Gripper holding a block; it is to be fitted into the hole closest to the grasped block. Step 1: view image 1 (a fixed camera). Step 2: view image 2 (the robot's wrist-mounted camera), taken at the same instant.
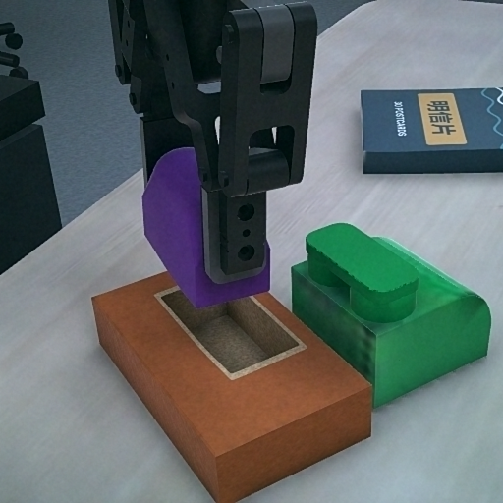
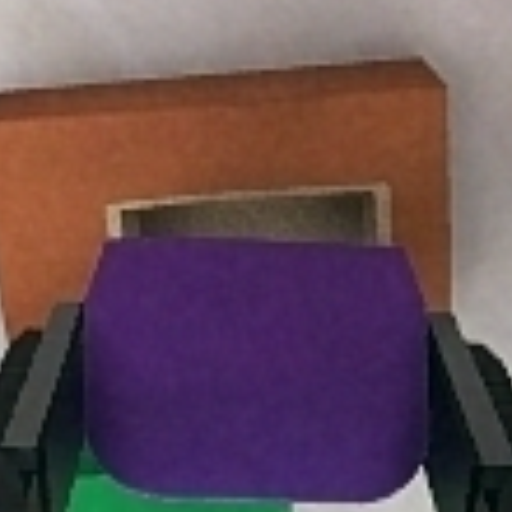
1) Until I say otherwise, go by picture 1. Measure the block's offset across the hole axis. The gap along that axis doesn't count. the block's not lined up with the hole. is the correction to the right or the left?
to the right
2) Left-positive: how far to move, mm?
-7.4 mm
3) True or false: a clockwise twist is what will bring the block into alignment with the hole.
False
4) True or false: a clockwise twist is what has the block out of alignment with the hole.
True
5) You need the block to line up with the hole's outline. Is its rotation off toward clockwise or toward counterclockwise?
It's off toward clockwise.
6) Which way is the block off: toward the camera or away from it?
Toward the camera, 3.1 mm.
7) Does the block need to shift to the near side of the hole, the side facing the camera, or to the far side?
far
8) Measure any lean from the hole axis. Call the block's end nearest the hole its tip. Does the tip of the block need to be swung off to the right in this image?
Yes.
